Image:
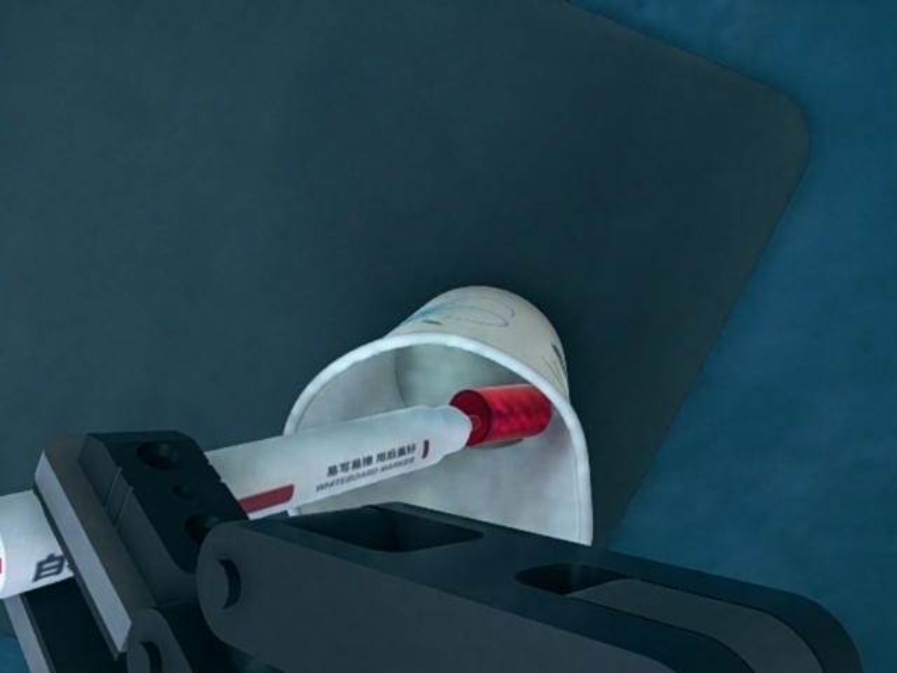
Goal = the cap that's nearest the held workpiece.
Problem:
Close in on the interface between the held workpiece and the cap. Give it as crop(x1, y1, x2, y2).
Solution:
crop(400, 360, 560, 520)
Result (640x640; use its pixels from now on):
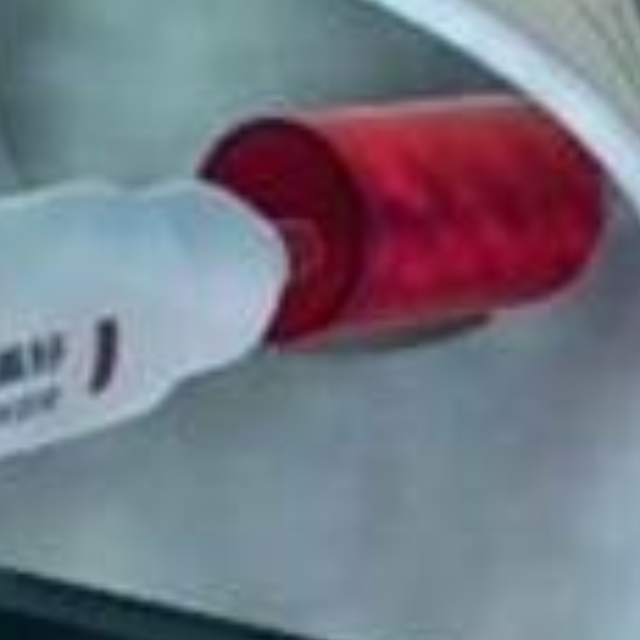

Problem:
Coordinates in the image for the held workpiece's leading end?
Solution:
(305, 245)

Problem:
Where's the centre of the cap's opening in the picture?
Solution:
(273, 230)

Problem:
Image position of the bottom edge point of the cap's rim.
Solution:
(286, 329)

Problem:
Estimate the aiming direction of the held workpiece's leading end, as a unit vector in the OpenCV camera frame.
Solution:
[0.55, -0.05, 0.83]

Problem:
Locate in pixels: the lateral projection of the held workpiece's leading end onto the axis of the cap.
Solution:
(234, 235)

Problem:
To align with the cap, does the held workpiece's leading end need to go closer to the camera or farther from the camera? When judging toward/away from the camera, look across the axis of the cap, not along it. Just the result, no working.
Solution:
Farther

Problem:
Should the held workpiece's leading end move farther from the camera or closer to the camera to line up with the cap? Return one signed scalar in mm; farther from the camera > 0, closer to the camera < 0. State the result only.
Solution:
+5.9

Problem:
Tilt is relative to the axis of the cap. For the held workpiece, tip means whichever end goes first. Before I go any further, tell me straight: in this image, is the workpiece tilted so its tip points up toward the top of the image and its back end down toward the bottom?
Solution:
Yes

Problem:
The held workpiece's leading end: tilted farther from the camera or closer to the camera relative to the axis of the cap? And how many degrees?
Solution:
Farther, 4°
